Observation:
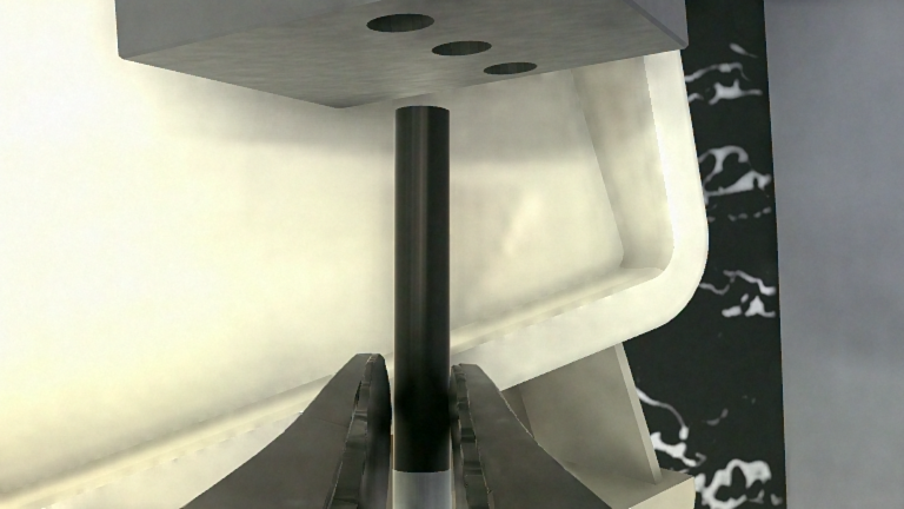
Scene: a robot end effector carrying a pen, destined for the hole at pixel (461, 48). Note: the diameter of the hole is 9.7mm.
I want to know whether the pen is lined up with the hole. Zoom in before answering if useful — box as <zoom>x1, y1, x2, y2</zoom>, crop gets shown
<zoom>200, 0, 540, 340</zoom>
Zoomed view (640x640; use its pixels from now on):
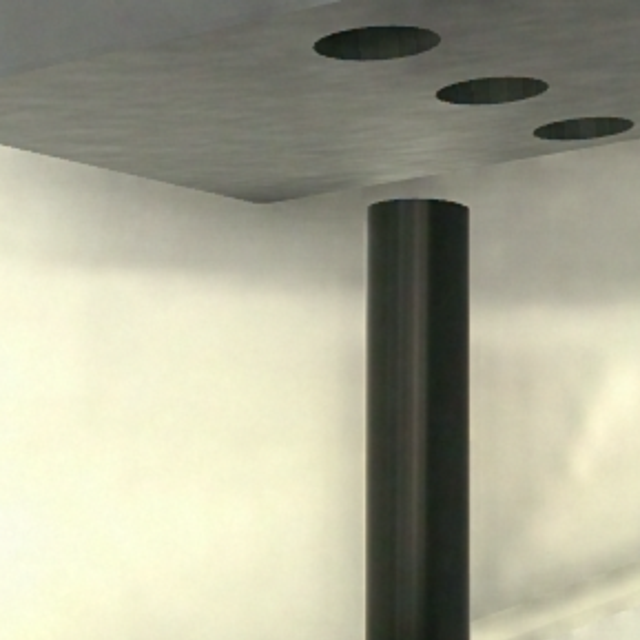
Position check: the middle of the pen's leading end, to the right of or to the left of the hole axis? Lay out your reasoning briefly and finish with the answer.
Leading end at (417, 209), hole at (492, 91)
Gap along the axis ≈ 9.5 mm
Pushed straight in, it lands at (409, 101)
Its miss has a component of 83.3 px to the left
Scale that way ≈ 11.66 px/mm
Offset = 83.3 / 11.66 = 7.1 mm
Answer: left
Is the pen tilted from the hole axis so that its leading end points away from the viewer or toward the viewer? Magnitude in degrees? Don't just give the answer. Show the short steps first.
If it were straight, the pen would be seen about 80° from end-on
It's seen about 78° from end-on
Its back end leans 80 - 78 = 2° toward the viewer, so its leading end points away from the viewer
Answer: away, 2°
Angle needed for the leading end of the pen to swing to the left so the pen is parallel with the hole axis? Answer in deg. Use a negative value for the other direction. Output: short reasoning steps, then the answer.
Leading end at (417, 209)
30 mm back along its center line: (417, 559)
If it were straight, that would be at (443, 558)
The difference has a component of 25.7 px to the left
At about 11.74 px/mm, that's 25.7 / 11.74 = 2.2 mm
Its back end leans asin(2.2 / 30) = 4° that way, so its leading end points to the right
Answer: 4
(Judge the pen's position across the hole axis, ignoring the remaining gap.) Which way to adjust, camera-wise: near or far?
Near.
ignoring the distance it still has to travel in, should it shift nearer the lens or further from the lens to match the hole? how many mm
nearer the lens, 1.3 mm
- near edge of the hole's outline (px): (492, 77)
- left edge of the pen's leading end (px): (365, 210)
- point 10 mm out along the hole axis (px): (500, 207)
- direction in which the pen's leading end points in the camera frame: [0.00, -1.00, 0.07]
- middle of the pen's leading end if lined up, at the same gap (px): (500, 201)
